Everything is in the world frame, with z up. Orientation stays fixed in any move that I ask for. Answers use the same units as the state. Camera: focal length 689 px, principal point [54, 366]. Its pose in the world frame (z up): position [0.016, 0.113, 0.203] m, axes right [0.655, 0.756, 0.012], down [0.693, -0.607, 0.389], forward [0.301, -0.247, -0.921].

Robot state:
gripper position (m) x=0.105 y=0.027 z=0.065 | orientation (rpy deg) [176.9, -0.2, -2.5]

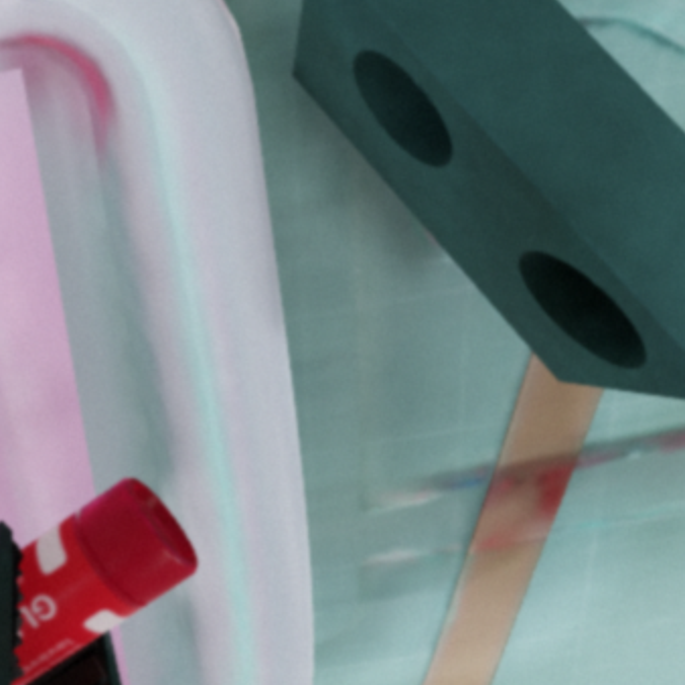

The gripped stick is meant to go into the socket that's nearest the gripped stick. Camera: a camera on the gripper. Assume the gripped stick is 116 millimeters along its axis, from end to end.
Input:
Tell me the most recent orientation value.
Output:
[176.9, -0.2, -2.5]

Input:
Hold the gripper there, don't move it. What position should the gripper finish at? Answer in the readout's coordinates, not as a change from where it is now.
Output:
x=0.105 y=0.027 z=0.065

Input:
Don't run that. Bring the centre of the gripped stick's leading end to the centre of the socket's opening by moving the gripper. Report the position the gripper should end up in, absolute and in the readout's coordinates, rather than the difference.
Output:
x=0.114 y=0.121 z=0.073
